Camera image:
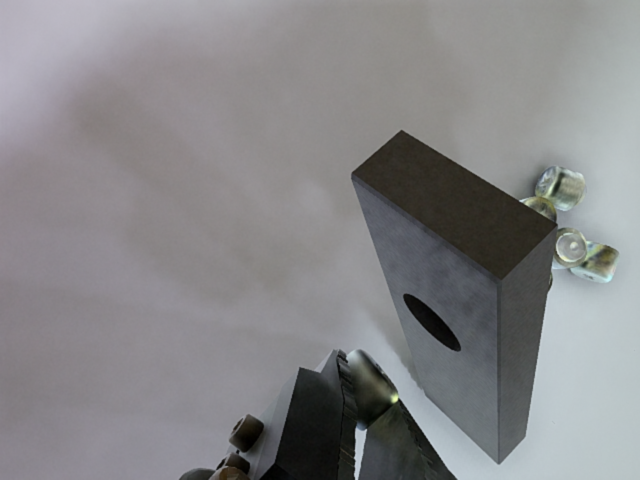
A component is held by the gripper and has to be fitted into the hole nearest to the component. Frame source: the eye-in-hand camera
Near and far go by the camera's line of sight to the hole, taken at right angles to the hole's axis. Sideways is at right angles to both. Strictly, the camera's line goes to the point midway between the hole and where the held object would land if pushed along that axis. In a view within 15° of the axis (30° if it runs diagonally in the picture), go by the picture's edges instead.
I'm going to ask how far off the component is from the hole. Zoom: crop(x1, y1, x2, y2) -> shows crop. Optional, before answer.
crop(310, 280, 510, 480)
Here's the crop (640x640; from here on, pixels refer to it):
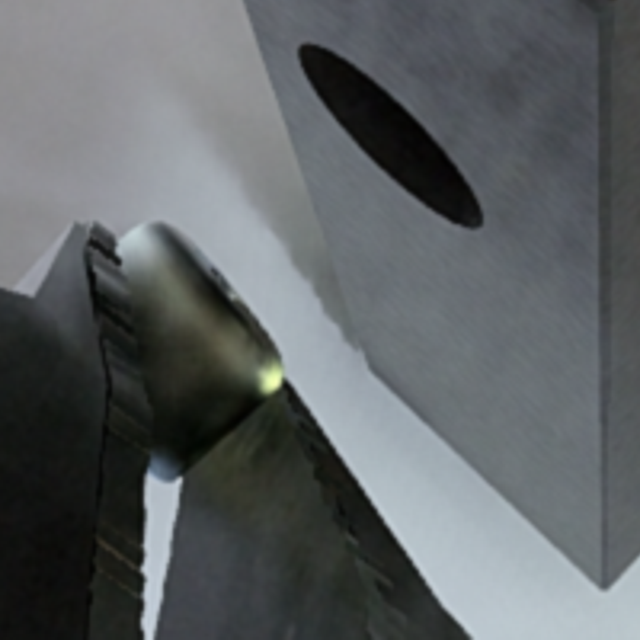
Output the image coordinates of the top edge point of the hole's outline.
(299, 46)
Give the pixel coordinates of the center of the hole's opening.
(387, 136)
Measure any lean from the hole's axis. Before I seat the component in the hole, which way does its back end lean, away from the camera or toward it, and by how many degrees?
Away from the camera, by 10.9 degrees.
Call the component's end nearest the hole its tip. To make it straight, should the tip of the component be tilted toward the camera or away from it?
The tip should be tilted 10.9° away from the camera.
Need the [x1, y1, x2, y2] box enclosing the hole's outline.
[298, 43, 482, 228]
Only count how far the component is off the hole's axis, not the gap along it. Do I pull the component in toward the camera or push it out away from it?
Pull it in toward the camera, 3.1 mm.
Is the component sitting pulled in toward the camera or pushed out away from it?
Pushed out away from the camera, 3.1 mm.
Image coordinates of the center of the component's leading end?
(228, 288)
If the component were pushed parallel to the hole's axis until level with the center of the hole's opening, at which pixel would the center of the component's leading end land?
(379, 142)
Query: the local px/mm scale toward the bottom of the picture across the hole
14.8
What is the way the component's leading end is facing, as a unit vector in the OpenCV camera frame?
[0.76, -0.65, 0.00]
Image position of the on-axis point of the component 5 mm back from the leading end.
(173, 335)
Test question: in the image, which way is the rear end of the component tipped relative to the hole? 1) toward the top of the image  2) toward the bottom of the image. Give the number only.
1
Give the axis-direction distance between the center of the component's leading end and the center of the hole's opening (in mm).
15.0
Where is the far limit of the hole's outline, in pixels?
(367, 155)
